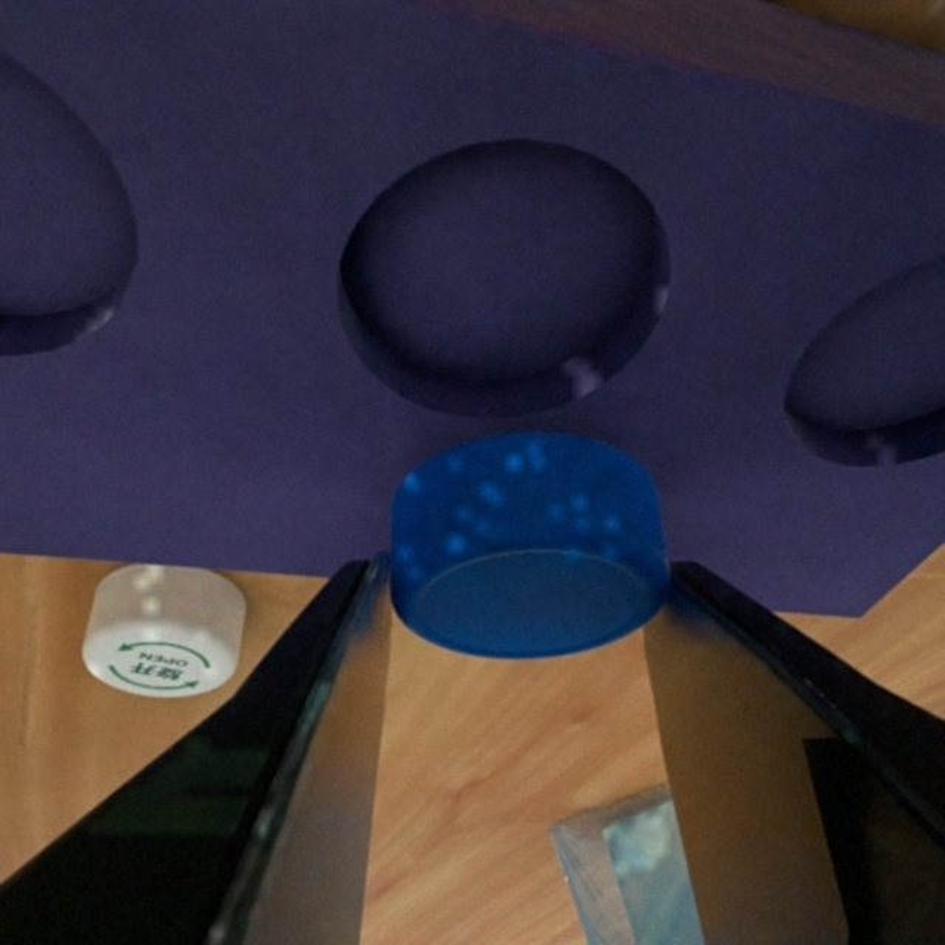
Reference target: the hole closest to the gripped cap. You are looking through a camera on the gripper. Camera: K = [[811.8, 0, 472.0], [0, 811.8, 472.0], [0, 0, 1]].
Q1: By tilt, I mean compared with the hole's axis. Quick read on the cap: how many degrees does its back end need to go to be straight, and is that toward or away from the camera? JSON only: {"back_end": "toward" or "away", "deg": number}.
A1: {"back_end": "toward", "deg": 5}
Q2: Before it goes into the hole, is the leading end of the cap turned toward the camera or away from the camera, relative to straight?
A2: toward
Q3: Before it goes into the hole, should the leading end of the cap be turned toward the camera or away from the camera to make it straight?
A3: away
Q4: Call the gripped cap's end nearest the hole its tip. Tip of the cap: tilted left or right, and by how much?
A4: Right by 4°
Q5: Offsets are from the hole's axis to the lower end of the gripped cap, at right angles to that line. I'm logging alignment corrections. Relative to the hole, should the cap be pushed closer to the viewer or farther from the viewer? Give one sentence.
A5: It should be pushed closer to the viewer.
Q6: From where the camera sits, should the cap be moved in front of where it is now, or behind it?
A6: in front
